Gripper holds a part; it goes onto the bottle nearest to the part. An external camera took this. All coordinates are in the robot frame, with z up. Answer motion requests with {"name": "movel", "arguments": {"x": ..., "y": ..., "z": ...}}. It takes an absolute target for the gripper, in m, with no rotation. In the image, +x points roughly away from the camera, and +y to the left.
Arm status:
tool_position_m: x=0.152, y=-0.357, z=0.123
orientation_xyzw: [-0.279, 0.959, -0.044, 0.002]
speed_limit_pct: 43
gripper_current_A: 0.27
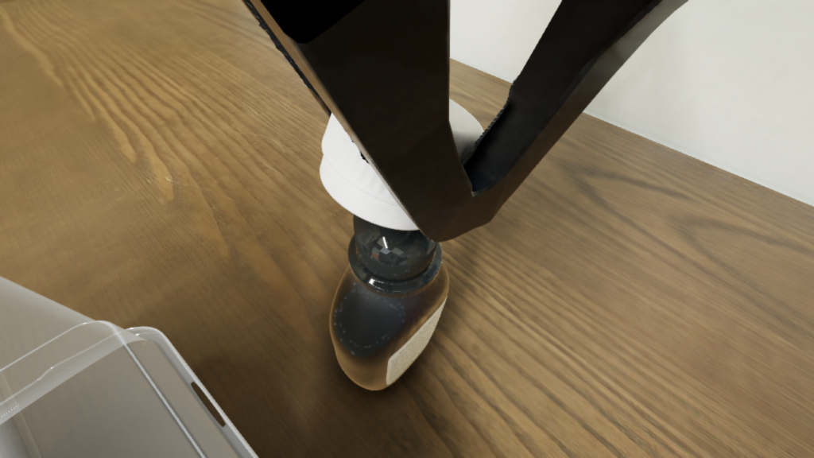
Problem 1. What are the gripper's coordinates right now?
x=0.152, y=-0.357, z=0.123

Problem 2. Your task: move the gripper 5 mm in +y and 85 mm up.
{"name": "movel", "arguments": {"x": 0.152, "y": -0.352, "z": 0.208}}
